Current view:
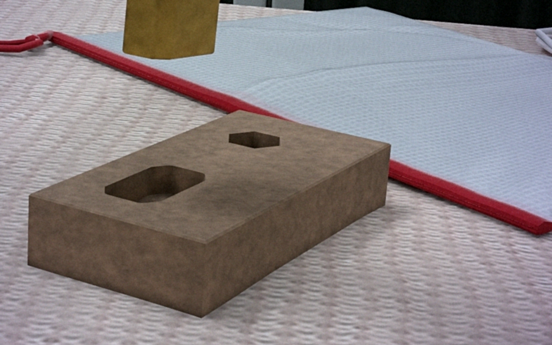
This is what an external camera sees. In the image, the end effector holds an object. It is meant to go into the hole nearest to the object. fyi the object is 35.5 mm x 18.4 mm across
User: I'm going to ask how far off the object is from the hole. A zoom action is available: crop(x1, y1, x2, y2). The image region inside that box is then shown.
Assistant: crop(10, 0, 290, 280)
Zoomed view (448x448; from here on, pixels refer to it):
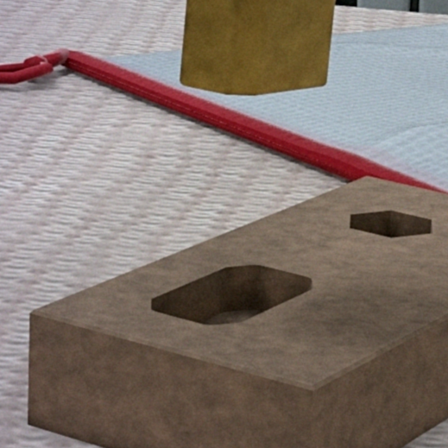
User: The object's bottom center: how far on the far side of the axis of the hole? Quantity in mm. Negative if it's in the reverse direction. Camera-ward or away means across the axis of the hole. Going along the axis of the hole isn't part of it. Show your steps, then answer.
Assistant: Bottom at (254, 84), hole at (233, 293)
Gap along the axis ≈ 42.9 mm
Pushed straight in, it lands at (244, 287)
Its miss has a component of 6.4 px away from the camera
Scale that way ≈ 1.58 px/mm
Offset = 6.4 / 1.58 = 4.1 mm
So: 4.1
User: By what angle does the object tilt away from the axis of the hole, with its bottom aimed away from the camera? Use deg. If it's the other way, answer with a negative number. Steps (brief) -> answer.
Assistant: If it were straight, the object would be seen about 76° from end-on
It's seen about 81° from end-on
Its tail end leans 81 - 76 = 5° away from the camera, so its bottom points toward the camera
So: -5
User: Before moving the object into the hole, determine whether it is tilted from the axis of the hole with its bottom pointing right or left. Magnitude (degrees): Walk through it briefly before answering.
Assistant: Bottom at (254, 84)
10 mm back along its center line: (259, 34)
If it were straight, that would be at (256, 35)
The difference has a component of 2.3 px right
At about 5.06 px/mm, that's 2.3 / 5.06 = 0.5 mm
Its tail end leans asin(0.5 / 10) = 3° that way, so its bottom points left
So: Left, 3°
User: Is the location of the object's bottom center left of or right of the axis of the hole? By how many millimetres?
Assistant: Right, 2.2 mm
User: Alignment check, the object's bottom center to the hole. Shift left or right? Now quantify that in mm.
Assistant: Left, 2.2 mm
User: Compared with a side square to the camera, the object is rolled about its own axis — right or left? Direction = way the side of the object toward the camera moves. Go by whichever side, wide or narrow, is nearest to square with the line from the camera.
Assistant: Left
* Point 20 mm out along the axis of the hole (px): (238, 199)
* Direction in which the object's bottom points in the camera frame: [-0.11, 0.97, 0.23]
